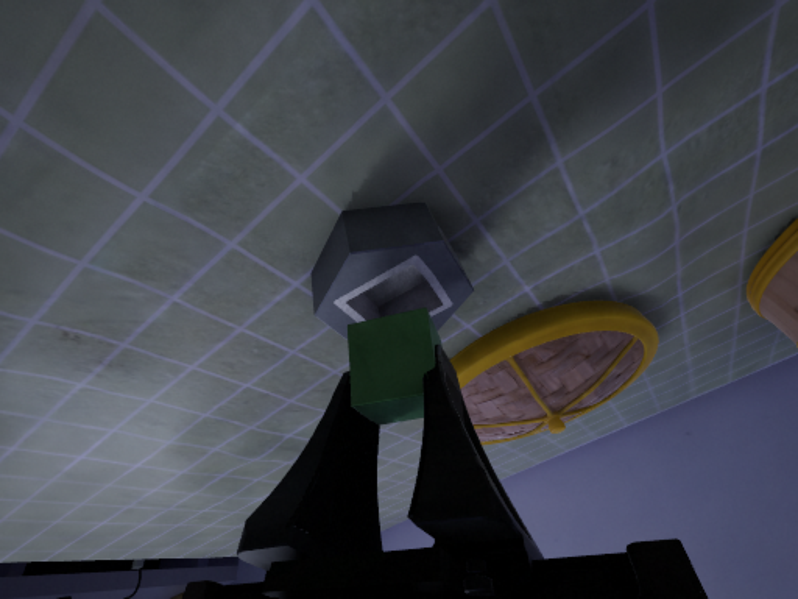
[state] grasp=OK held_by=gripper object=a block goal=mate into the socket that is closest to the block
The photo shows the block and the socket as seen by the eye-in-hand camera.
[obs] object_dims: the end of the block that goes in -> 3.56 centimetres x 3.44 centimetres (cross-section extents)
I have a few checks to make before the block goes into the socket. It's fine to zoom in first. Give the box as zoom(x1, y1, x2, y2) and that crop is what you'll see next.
zoom(220, 160, 500, 440)
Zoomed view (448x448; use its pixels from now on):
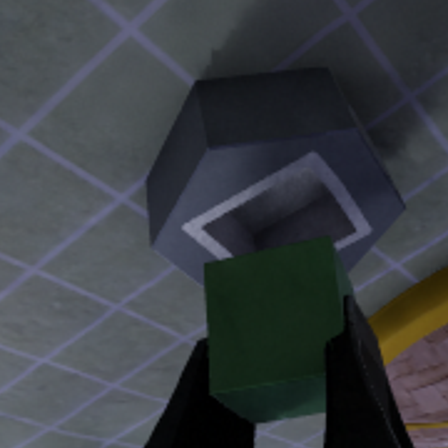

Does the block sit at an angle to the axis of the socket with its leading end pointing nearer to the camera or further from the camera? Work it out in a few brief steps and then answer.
If it were straight, the block would be seen about 53° from end-on
It's seen about 63° from end-on
Its rear end leans 63 - 53 = 10° further from the camera, so its leading end points nearer to the camera
Final answer: Nearer

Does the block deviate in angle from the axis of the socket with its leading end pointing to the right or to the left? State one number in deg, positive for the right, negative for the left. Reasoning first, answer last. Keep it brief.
Leading end at [283, 275]
30 mm back along its center line: [294, 379]
If it were straight, that would be at [309, 368]
The difference has a component of 18.1 px to the left
At about 3.95 px/mm, that's 18.1 / 3.95 = 4.6 mm
Its rear end leans asin(4.6 / 30) = 9° that way, so its leading end points to the right
Final answer: 9

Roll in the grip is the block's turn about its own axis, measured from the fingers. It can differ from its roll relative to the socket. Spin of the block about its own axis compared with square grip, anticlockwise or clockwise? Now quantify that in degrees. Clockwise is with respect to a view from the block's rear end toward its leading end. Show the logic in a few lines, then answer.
Across its leading end, its midline runs from [226, 287] to [343, 261]
Square in the fingers, that would run from [230, 291] to [341, 257]
So it's rolled about 9° clockwise
Final answer: Clockwise, 9°

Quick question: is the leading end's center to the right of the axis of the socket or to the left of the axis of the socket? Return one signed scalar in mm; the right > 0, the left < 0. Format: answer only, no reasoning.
-3.7

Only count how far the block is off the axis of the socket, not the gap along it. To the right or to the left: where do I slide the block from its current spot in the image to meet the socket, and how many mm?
To the right, 3.7 mm

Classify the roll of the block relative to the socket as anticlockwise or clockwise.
Clockwise

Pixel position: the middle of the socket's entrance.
[283, 228]

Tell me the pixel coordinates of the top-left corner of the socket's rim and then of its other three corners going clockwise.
[200, 227], [309, 164], [359, 230], [262, 282]

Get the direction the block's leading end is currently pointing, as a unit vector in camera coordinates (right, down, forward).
[-0.09, -0.84, 0.54]

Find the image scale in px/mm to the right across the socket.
3.2

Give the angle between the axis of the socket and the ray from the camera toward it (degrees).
49°

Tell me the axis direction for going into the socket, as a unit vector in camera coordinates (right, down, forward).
[-0.22, -0.71, 0.67]

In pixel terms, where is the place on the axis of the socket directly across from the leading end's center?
[297, 276]

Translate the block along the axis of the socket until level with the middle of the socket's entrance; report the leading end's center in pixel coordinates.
[270, 226]
